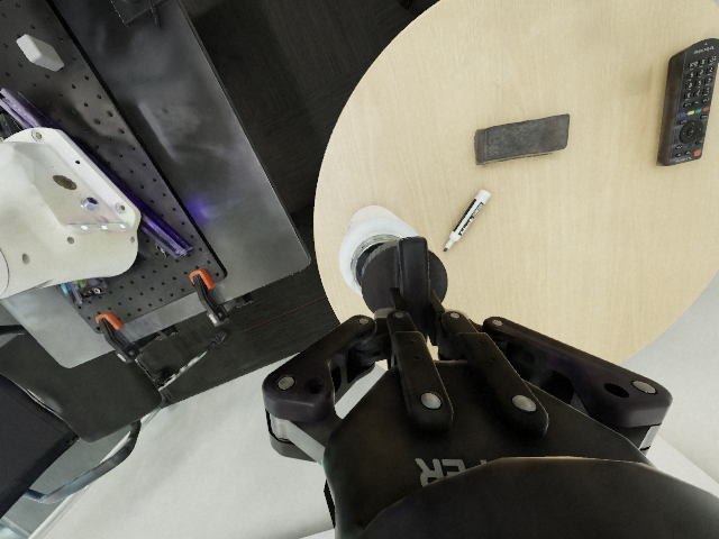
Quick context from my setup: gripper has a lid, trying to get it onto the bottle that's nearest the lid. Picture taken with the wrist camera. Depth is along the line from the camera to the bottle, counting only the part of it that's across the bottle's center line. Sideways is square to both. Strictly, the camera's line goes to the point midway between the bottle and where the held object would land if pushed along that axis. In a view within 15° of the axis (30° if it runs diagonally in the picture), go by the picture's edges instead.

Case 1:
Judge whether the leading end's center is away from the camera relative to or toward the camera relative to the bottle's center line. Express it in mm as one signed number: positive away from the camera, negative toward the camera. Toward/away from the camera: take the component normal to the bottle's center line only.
+5.1
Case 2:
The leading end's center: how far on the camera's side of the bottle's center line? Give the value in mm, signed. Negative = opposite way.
-5.1
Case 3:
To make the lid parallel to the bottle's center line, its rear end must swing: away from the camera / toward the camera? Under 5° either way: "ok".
ok
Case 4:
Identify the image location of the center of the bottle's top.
(384, 271)
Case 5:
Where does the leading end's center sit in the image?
(400, 277)
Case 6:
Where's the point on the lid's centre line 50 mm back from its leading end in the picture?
(411, 303)
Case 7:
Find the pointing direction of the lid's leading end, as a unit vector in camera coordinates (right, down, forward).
[0.01, -0.32, 0.95]
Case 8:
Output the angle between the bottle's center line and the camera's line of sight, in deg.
19.5°
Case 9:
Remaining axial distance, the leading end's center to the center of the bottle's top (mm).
Hard to tell at this size: roughly 5 to 28 mm. A closer look would help.
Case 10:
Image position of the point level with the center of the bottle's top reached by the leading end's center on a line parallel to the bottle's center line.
(398, 272)
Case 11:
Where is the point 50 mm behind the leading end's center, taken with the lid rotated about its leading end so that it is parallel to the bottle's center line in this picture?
(411, 302)
